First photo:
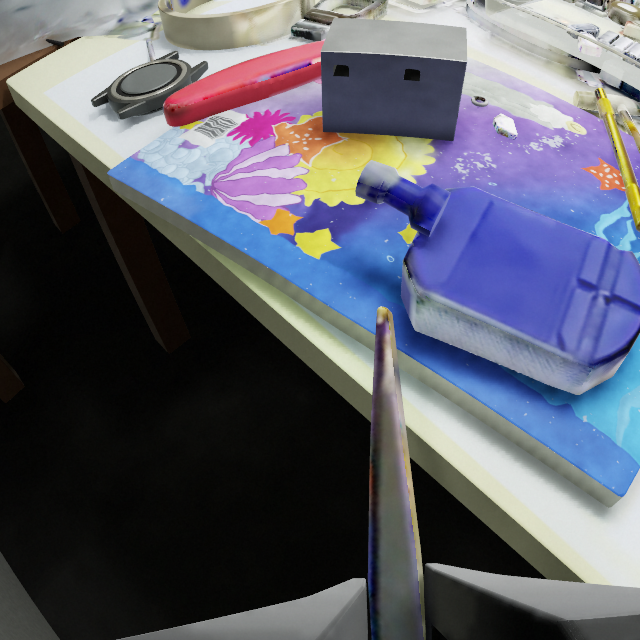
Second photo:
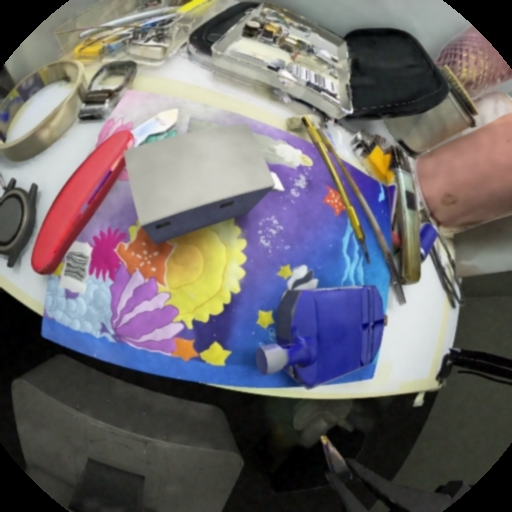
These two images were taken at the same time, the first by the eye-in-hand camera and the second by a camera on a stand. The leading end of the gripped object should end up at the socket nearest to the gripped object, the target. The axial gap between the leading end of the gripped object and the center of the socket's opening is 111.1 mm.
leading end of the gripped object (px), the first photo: [383, 307]
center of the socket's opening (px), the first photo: [412, 74]
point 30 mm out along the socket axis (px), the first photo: [406, 120]
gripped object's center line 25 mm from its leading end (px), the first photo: [389, 422]
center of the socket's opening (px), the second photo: [226, 204]
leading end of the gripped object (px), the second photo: [323, 438]
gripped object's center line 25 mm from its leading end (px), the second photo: [331, 452]
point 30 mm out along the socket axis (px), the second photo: [256, 281]
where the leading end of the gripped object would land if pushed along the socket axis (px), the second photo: [229, 198]
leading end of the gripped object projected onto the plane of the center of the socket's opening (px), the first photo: [412, 58]
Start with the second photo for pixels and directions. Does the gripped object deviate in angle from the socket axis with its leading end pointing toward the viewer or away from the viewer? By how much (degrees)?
15° toward
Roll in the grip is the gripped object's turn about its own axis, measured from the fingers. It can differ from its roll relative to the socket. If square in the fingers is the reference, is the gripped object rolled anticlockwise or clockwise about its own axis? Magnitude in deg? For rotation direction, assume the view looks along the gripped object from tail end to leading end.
21° anticlockwise
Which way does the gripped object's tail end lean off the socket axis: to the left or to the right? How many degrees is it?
3° right
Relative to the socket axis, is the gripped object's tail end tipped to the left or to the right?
right
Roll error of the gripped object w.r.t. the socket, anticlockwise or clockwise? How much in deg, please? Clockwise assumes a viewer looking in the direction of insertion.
22° anticlockwise
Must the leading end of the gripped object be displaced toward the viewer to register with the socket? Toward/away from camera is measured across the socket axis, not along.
no
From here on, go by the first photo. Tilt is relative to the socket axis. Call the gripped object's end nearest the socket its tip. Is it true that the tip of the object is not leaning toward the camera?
No
